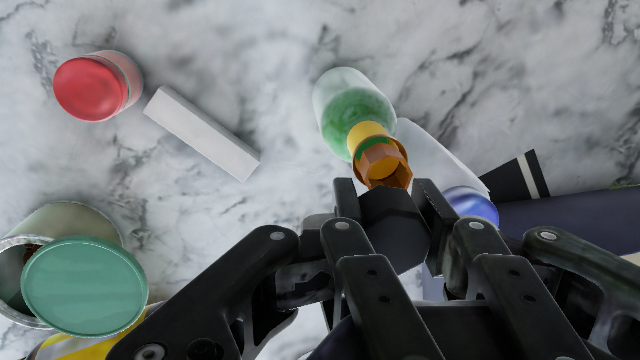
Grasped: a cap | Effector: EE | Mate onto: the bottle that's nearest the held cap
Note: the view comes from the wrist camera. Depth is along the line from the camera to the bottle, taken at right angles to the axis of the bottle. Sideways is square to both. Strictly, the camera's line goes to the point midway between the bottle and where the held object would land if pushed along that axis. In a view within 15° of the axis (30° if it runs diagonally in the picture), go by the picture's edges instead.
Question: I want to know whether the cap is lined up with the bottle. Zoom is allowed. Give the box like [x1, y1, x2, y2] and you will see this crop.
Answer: [290, 110, 450, 270]
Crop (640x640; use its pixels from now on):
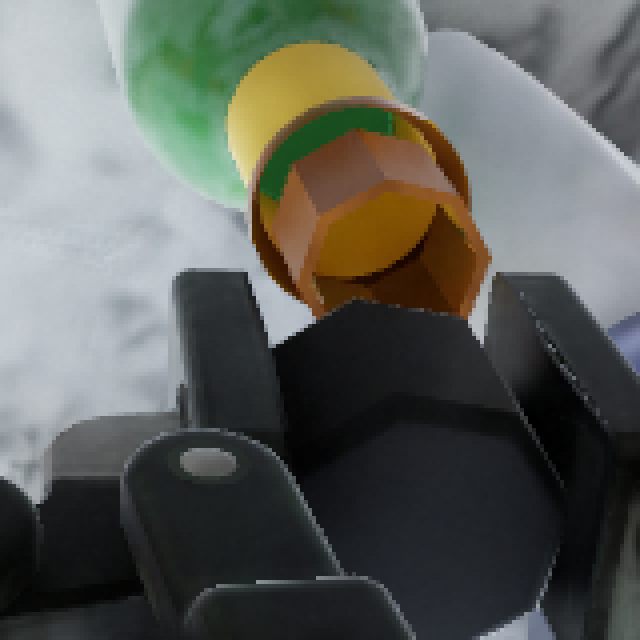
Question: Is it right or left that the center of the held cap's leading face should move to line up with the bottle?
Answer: Right
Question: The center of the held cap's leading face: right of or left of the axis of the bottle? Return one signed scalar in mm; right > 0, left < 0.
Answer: -9.1
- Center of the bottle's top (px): (394, 271)
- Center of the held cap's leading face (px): (369, 419)
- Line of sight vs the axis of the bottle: 26°
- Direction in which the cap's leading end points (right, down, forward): [-0.06, -0.41, 0.91]
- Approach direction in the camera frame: [-0.07, -0.38, 0.92]
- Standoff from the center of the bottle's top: 32.2 mm
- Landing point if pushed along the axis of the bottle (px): (310, 287)
